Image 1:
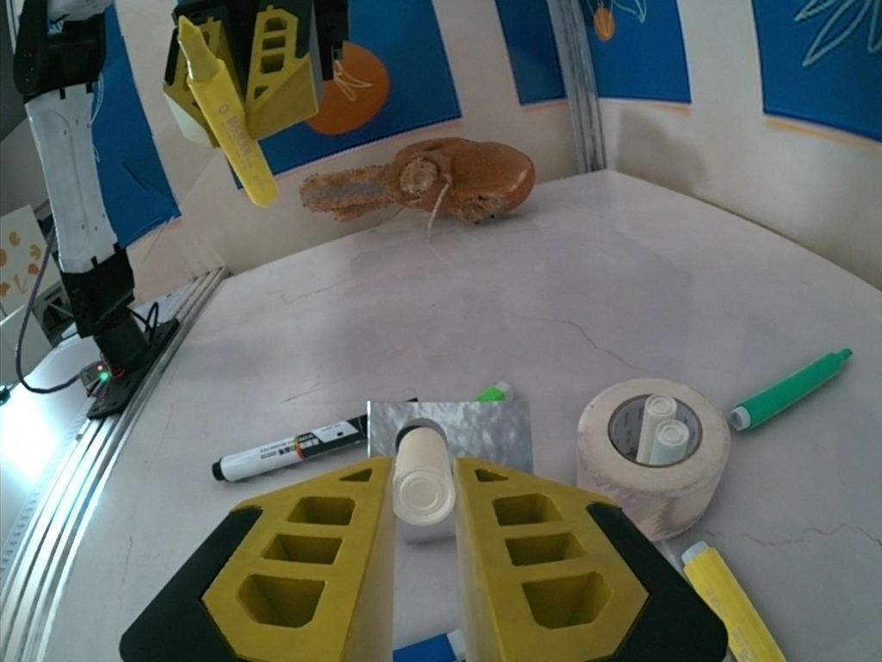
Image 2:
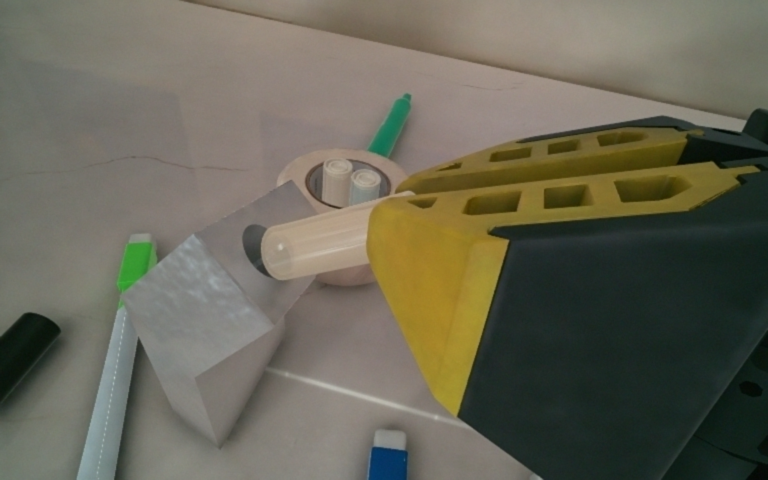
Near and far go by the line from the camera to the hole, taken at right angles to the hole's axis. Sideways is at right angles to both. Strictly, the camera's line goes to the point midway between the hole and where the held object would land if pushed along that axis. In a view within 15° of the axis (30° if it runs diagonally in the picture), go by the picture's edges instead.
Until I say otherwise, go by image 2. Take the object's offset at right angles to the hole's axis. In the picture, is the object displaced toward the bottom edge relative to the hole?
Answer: Yes
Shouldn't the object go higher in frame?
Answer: Yes
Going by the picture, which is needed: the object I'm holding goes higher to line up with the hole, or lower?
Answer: higher
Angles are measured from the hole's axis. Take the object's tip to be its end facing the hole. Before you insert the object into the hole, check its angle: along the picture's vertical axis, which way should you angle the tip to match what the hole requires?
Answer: Down
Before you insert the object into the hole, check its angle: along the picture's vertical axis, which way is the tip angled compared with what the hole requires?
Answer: Up
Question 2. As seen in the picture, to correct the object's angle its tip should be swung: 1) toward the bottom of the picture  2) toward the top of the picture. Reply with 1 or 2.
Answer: 1
